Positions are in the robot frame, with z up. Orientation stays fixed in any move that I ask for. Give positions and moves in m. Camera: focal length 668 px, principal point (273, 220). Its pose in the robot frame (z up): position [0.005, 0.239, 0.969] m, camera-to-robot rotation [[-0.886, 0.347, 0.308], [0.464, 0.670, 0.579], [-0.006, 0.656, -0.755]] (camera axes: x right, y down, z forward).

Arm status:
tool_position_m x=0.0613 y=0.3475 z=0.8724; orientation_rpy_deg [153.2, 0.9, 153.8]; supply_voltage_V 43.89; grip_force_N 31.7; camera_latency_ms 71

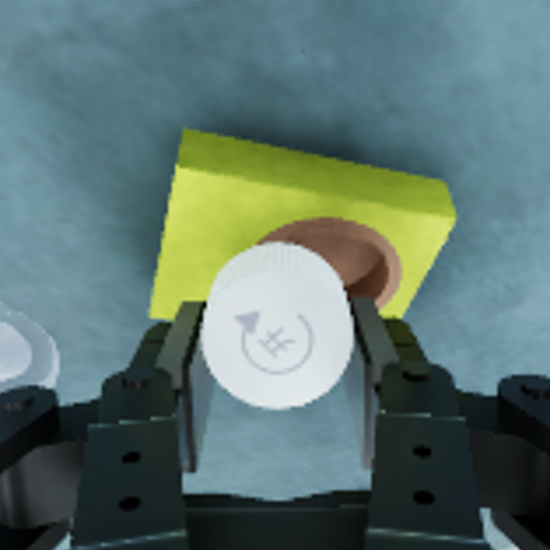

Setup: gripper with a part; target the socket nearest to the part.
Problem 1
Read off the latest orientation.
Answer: [153.2, 0.9, 153.8]
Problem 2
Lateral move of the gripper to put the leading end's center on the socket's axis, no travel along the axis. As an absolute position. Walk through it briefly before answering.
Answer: Now at x=0.0613 y=0.3475 z=0.8724
Move by x=-0.0088 y=0.0065 z=0.0000
x: 0.0613 - 0.0088 = 0.0525
y: 0.3475 + 0.0065 = 0.3540
z: 0.8724 + 0.0000 = 0.8724
Answer: x=0.0525 y=0.3540 z=0.8724
